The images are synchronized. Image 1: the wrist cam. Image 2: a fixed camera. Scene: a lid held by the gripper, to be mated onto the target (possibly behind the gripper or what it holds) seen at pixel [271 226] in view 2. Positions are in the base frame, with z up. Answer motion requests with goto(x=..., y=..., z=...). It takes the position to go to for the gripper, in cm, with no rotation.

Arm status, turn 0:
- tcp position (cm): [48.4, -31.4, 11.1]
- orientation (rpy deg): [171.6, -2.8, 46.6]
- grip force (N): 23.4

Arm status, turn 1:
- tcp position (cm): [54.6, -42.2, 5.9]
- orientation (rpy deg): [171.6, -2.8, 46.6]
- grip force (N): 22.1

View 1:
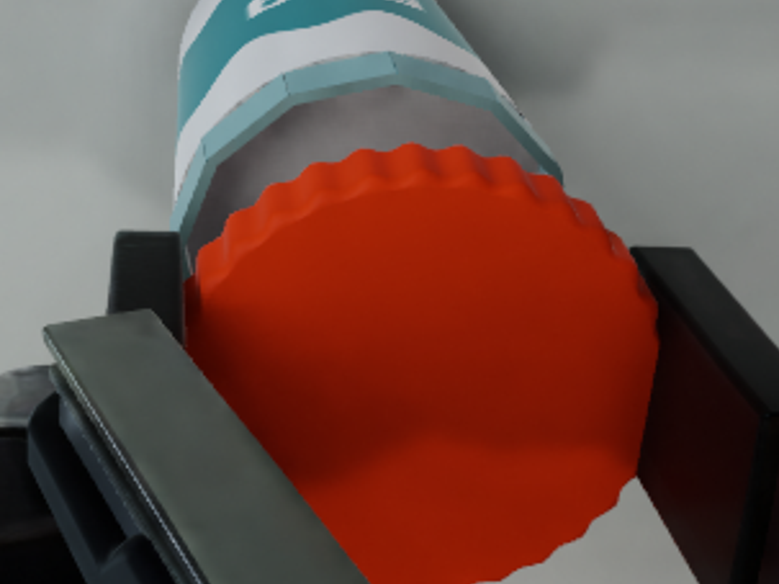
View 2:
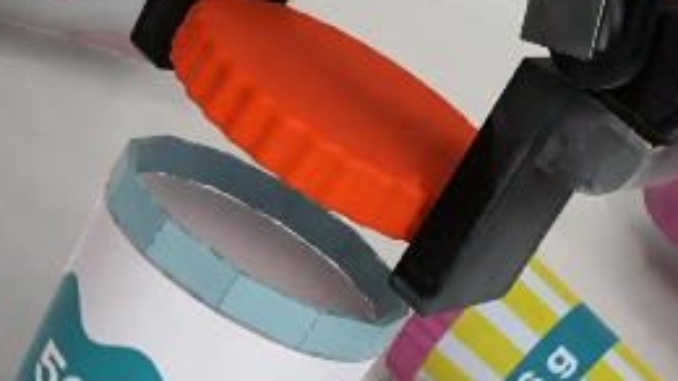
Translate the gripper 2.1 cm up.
goto(x=54.6, y=-42.2, z=8.0)
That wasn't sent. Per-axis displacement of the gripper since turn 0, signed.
[6.2, -10.8, -5.2]
